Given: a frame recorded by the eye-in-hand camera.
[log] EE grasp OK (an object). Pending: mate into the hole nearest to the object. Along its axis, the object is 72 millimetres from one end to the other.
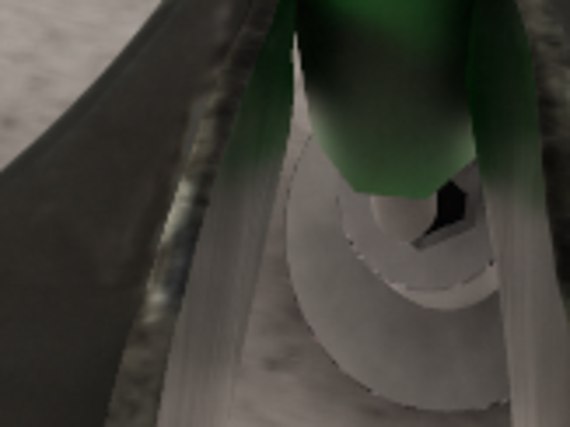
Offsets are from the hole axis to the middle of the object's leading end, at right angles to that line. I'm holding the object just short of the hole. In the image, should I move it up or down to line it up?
up
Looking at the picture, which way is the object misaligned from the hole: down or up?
Down
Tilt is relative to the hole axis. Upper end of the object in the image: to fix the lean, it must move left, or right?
left
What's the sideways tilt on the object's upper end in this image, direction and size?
Right, 4°
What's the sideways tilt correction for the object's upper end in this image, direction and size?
Left, 4°
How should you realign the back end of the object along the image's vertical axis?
Tilt it down
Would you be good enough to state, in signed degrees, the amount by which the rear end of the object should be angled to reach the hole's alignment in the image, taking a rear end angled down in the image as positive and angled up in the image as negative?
+13°
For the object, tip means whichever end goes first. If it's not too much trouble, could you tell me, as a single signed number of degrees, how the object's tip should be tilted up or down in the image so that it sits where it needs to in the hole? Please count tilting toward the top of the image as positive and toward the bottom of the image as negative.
+13°
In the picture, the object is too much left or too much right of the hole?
Too much left
